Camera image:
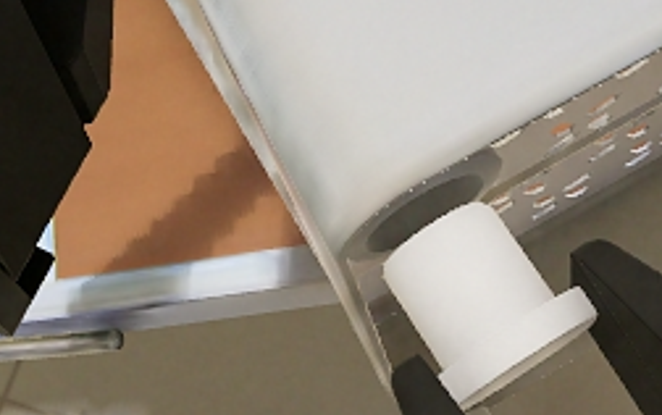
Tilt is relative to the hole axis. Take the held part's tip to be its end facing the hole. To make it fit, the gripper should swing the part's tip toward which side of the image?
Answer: Right
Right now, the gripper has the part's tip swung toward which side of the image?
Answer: Left
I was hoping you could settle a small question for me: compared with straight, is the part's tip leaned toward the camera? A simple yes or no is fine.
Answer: Yes
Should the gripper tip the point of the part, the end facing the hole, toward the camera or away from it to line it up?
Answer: Away from it
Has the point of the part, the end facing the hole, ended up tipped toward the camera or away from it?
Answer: Toward the camera
